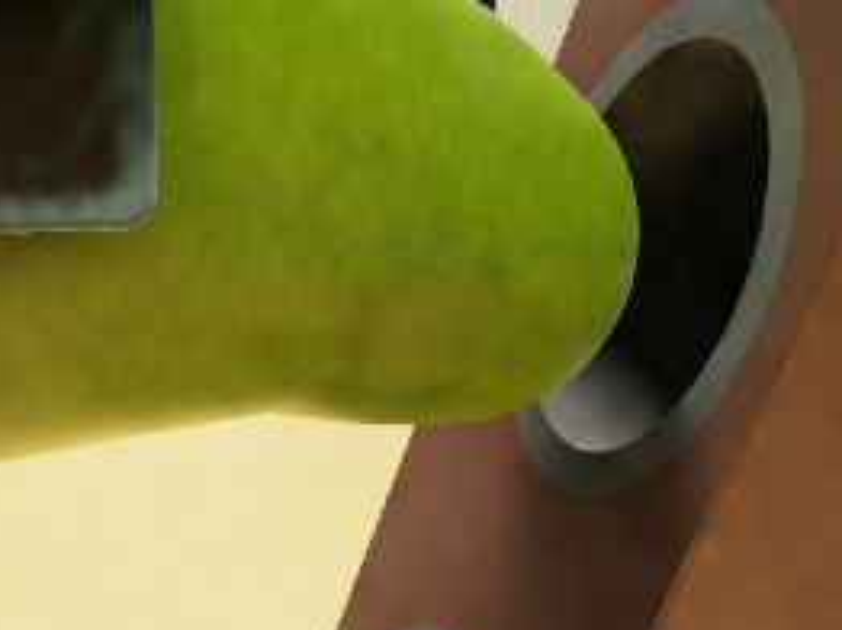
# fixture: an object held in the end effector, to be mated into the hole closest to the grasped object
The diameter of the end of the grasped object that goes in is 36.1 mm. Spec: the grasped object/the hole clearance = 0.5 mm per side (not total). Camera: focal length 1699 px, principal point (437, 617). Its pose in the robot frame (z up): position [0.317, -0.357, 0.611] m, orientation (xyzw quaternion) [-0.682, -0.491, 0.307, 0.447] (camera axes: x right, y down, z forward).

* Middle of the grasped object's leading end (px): (598, 291)
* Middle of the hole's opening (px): (638, 246)
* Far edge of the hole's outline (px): (550, 221)
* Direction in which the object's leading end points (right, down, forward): [0.86, 0.22, 0.46]
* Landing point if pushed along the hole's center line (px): (620, 298)

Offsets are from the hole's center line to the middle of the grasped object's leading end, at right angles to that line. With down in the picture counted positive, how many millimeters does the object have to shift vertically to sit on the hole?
-4.7 mm

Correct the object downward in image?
No

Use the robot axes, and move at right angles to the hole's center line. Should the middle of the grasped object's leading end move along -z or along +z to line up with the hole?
+z

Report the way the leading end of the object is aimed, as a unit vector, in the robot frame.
[-0.02, 0.93, -0.37]

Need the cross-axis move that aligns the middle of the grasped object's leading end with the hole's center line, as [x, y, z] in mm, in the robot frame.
[-0.2, 1.5, 4.4]

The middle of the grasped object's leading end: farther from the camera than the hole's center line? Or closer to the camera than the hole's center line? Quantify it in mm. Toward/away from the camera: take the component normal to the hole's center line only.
0.2 mm farther

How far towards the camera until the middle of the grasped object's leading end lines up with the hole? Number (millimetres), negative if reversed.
0.2

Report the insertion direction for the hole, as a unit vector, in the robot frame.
[-0.01, 0.95, -0.32]

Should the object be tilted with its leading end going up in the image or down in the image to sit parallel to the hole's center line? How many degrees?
2.8° up

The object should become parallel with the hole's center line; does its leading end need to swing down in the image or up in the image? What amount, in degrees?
2.8° up
